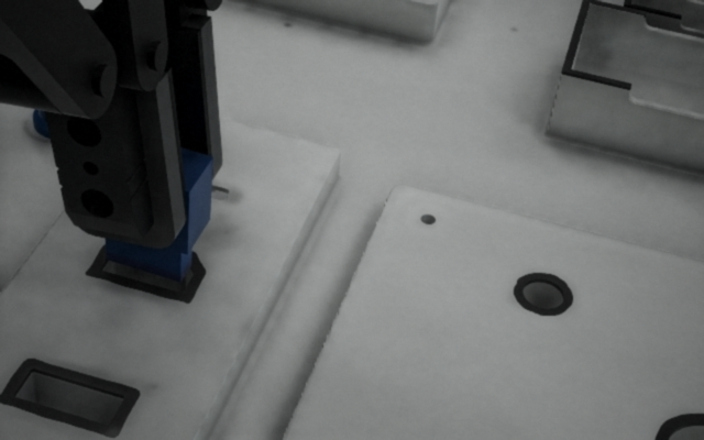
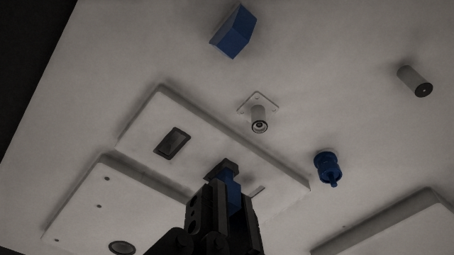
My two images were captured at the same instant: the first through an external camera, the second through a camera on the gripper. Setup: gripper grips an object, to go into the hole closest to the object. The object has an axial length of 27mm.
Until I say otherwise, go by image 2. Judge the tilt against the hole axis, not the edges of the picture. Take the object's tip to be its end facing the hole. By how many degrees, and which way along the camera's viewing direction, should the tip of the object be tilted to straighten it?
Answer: 2° away from the camera
